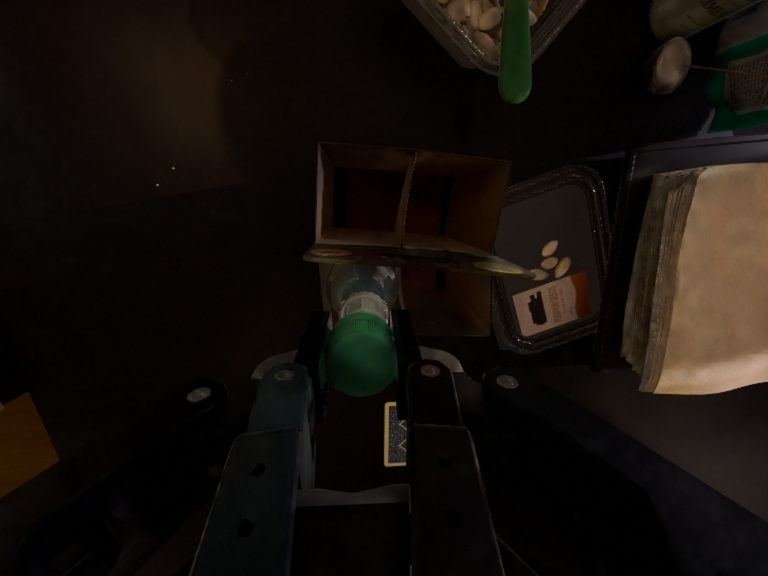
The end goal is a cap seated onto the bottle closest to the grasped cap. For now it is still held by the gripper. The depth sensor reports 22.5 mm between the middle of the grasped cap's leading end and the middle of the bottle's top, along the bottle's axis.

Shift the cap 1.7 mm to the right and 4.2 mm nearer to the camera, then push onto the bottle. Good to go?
No. That move goes the wrong way. Shift the cap 1.7 mm to the right and 4.2 mm further from the camera. Then push it straight on.
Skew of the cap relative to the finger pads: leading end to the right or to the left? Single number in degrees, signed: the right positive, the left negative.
0
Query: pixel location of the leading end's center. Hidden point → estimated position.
(361, 341)
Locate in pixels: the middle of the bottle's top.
(364, 328)
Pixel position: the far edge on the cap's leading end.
(362, 369)
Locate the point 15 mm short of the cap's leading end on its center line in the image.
(361, 360)
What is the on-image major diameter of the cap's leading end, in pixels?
63 px
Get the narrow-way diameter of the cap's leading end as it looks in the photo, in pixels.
57 px
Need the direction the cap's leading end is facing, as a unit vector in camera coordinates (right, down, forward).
[-0.06, -0.28, 0.96]
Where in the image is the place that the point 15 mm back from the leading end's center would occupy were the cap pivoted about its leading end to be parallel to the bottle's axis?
(362, 360)
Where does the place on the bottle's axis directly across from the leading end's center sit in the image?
(366, 350)
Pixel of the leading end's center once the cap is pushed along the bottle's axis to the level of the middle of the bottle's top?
(360, 320)
